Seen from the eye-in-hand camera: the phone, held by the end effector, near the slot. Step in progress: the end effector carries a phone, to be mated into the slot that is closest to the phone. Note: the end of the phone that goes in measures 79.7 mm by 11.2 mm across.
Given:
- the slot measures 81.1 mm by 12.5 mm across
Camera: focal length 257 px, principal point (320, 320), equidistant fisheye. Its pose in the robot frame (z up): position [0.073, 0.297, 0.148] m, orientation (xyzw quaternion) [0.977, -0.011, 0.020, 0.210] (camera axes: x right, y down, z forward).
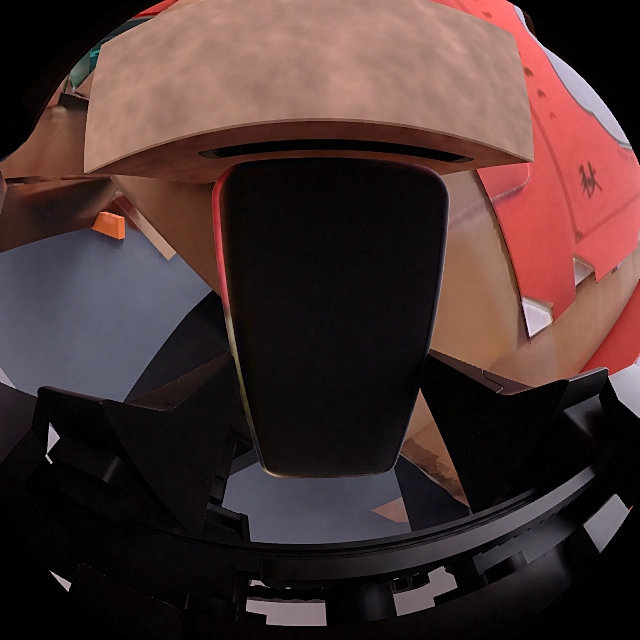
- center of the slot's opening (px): (341, 145)
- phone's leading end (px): (332, 158)
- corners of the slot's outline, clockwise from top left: (206, 150), (467, 157), (449, 162), (220, 157)
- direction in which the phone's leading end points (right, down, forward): [-0.01, -0.91, -0.42]
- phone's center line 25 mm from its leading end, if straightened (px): (333, 232)
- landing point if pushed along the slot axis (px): (332, 147)
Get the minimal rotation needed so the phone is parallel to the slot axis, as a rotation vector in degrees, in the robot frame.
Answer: [-1, 0, 0]
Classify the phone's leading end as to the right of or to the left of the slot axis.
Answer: left
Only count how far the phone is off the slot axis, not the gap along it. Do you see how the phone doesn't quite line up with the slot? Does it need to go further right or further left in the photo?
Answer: It needs to go further right.
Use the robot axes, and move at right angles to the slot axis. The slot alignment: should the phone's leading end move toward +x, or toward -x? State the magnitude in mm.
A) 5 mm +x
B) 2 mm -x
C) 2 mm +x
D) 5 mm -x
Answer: C
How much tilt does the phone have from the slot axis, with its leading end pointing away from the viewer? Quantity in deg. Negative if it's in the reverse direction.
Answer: -1
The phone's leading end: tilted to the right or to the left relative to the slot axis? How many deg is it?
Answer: 0°
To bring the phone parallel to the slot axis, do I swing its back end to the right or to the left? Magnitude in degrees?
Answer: 0°
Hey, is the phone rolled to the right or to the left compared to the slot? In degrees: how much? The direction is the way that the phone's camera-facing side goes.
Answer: left, 1°
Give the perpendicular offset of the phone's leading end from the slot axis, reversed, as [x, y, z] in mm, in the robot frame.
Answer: [2.5, 0.0, 3.9]
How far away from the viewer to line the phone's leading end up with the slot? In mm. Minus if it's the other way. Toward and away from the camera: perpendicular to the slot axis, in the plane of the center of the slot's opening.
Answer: -4
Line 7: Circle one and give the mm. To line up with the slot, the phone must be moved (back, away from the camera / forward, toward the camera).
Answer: Forward, toward the camera, 4 mm
